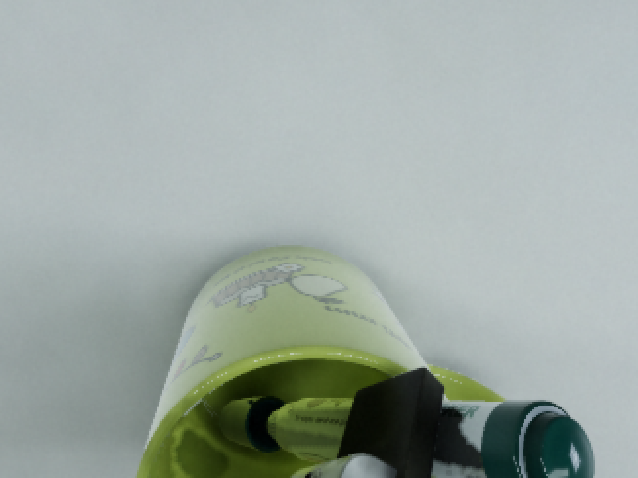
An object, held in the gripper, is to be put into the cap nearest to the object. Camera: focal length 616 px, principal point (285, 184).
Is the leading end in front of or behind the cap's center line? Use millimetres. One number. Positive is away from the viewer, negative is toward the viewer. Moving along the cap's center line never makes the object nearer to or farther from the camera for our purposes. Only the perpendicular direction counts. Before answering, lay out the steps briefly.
Leading end at (268, 423), cap at (269, 423)
Gap along the axis ≈ 5.6 mm
Pushed straight in, it lands at (261, 423)
Its miss has a component of 7.7 px toward the viewer
Scale that way ≈ 2.73 px/mm
Offset = 7.7 / 2.73 = 2.8 mm
Final answer: -2.8

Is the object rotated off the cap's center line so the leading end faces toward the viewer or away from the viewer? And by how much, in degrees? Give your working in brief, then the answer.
If it were straight, the object would be seen about 24° from end-on
It's seen about 29° from end-on
Its tail end leans 29 - 24 = 5° away from the viewer, so its leading end points toward the viewer
Final answer: toward, 5°
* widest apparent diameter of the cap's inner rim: 49 px
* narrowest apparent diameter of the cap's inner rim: 41 px
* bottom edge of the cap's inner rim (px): (267, 448)
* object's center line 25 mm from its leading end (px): (309, 428)
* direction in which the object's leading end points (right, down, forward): [-0.50, 0.26, 0.82]
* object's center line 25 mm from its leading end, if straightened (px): (303, 427)
